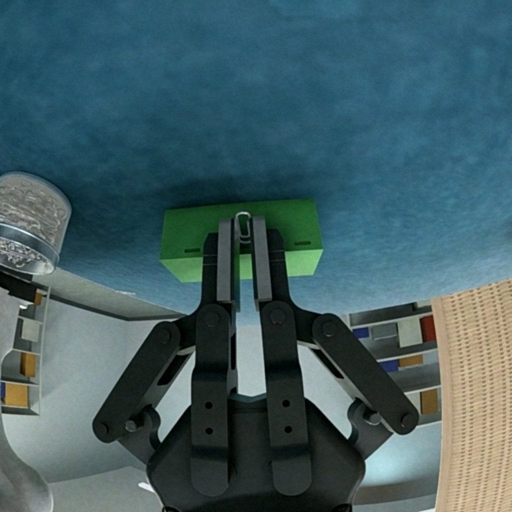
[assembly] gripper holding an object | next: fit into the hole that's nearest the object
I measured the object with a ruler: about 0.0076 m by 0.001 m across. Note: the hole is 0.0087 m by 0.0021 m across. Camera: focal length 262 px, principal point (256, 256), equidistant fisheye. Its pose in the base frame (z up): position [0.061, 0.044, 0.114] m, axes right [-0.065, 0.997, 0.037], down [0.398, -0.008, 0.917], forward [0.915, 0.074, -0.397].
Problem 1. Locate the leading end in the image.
(246, 242)
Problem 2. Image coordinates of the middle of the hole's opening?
(246, 246)
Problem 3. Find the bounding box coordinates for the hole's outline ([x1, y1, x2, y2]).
[238, 244, 255, 249]
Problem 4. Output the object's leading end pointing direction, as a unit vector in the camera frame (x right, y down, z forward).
[0.04, 0.40, 0.92]
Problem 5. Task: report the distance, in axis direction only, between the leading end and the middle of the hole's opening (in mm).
0.2 mm
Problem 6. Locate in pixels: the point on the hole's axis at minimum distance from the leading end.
(246, 246)
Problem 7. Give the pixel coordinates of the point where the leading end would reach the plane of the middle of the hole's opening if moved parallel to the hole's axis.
(246, 242)
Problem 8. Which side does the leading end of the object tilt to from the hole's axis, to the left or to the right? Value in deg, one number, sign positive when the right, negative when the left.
-1
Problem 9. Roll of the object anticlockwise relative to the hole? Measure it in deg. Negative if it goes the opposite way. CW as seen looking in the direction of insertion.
0
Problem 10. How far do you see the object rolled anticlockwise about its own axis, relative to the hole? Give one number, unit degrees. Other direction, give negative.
0
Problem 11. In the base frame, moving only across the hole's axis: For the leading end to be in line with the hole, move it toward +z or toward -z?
+z
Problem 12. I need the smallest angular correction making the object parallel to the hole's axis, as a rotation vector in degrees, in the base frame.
[0, 0, 1]
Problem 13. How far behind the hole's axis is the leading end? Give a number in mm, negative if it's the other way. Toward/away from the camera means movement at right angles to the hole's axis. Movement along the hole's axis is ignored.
2.2
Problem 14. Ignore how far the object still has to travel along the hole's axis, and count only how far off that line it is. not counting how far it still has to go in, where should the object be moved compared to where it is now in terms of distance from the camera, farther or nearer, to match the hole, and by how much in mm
nearer, 2.2 mm
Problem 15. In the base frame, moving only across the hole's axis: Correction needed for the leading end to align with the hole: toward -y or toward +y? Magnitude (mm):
+y, 0.1 mm
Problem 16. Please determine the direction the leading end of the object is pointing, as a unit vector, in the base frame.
[0.99, 0.10, 0.00]
